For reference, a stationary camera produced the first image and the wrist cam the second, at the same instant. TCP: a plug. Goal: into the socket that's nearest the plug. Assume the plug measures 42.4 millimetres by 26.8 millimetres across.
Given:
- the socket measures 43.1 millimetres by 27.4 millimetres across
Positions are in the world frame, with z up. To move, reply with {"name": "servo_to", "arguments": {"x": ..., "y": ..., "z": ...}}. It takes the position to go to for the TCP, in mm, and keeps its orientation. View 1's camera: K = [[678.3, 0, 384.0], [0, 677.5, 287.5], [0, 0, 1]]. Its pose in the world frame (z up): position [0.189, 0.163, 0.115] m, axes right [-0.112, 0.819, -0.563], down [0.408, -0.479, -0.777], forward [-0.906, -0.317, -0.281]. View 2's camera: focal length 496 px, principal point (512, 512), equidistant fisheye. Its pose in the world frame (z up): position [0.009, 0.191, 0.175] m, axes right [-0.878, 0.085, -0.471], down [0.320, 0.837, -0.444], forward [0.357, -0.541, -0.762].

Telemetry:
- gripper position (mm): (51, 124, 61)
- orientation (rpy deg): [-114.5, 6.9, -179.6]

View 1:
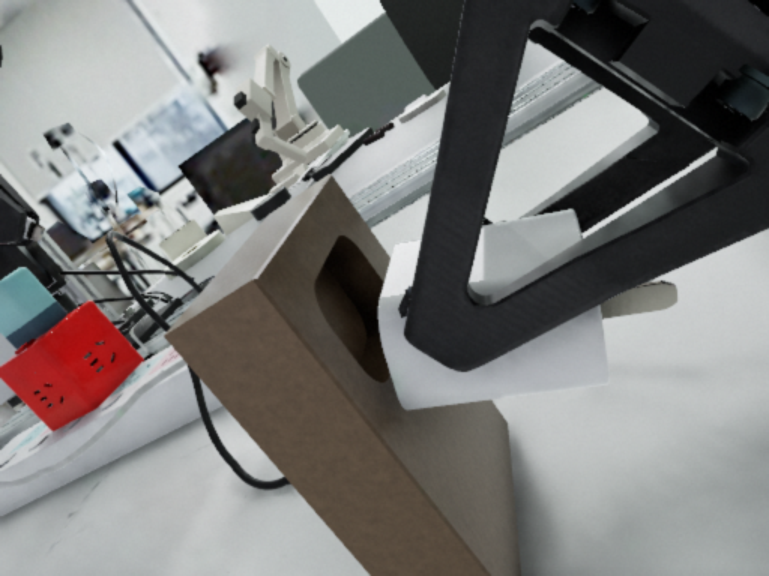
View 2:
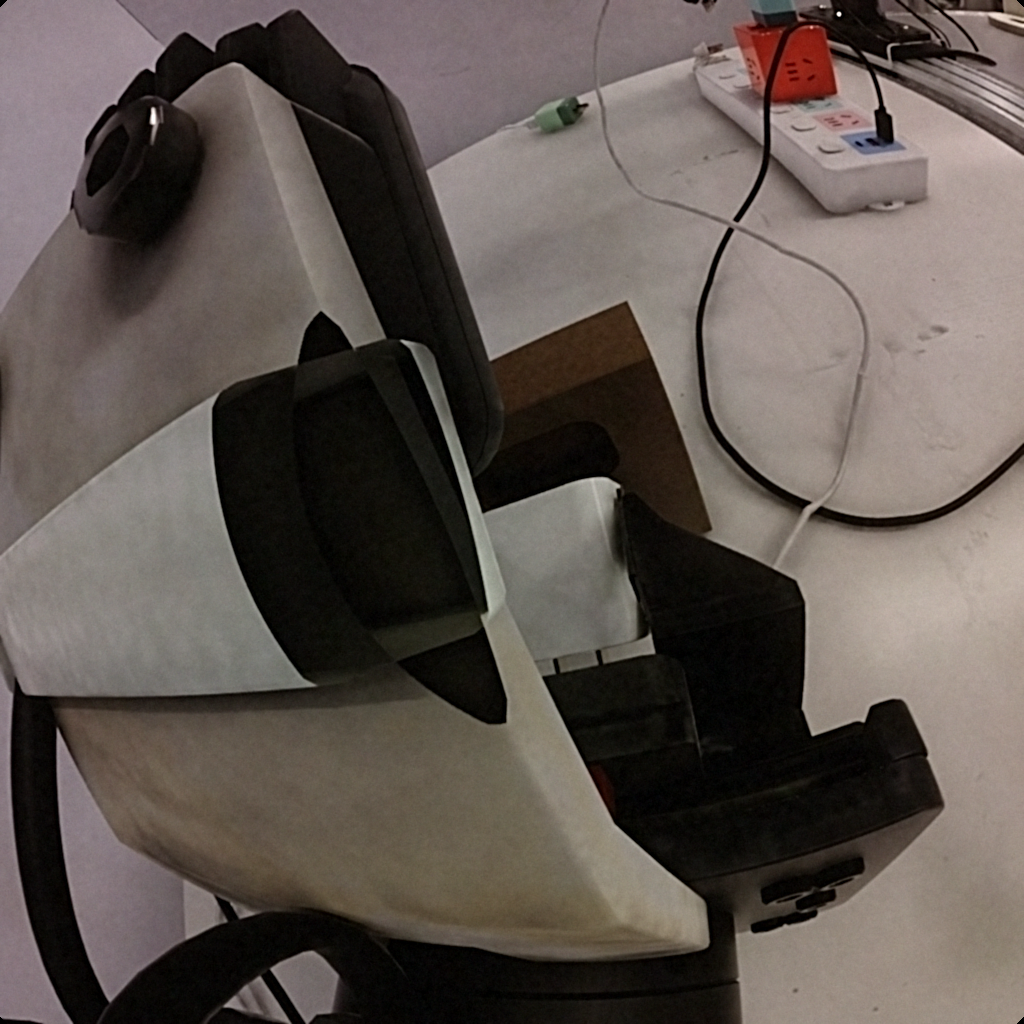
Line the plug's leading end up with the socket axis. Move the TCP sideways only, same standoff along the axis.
{"name": "servo_to", "arguments": {"x": 48, "y": 124, "z": 68}}
